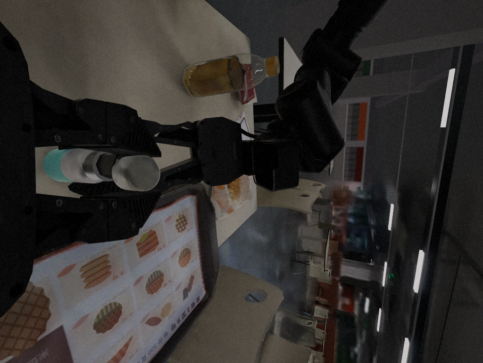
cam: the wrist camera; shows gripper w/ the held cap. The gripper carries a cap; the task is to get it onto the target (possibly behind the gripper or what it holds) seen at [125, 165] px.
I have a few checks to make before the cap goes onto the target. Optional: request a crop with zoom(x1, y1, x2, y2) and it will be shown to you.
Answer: zoom(80, 120, 180, 220)
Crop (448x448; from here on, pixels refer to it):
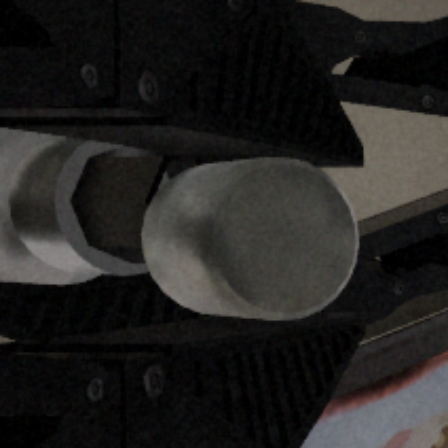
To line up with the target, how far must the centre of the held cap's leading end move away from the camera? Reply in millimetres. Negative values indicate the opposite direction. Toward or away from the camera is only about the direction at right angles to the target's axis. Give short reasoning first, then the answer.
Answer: Leading end at (223, 239), target at (204, 204)
Gap along the axis ≈ 5.2 mm
Pushed straight on, it lands at (205, 239)
Its miss has a component of 0.5 px further from the camera
Scale that way ≈ 4.44 px/mm
Offset = 0.5 / 4.44 = 0.1 mm
Answer: -0.1
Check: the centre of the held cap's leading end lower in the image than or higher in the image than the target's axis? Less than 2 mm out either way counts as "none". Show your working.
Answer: Leading end at (223, 239), target at (204, 204)
Gap along the axis ≈ 5.2 mm
Pushed straight on, it lands at (205, 239)
Its miss has a component of 35.2 px toward the bottom of the picture
Scale that way ≈ 4.97 px/mm
Offset = 35.2 / 4.97 = 7.1 mm
Answer: Lower
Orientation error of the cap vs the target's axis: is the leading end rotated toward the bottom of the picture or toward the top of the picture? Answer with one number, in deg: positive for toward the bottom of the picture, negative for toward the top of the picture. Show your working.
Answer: Leading end at (223, 239)
20 mm back along its center line: (273, 239)
If it were straight, that would be at (295, 241)
The difference has a component of 2.5 px toward the top of the picture
At about 5.29 px/mm, that's 2.5 / 5.29 = 0.5 mm
Its rear end leans asin(0.5 / 20) = 1° that way, so its leading end points toward the bottom of the picture
Answer: 1
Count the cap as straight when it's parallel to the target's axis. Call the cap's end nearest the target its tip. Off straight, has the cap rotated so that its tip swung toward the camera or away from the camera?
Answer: Away from the camera
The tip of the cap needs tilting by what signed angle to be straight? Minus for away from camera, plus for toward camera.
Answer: +13°
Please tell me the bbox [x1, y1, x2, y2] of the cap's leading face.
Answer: [141, 163, 295, 315]
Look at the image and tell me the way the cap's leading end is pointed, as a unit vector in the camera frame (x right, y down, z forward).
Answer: [-0.78, -0.02, 0.62]
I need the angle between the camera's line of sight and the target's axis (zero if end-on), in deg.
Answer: 37 degrees
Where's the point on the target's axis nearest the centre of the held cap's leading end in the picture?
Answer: (222, 204)
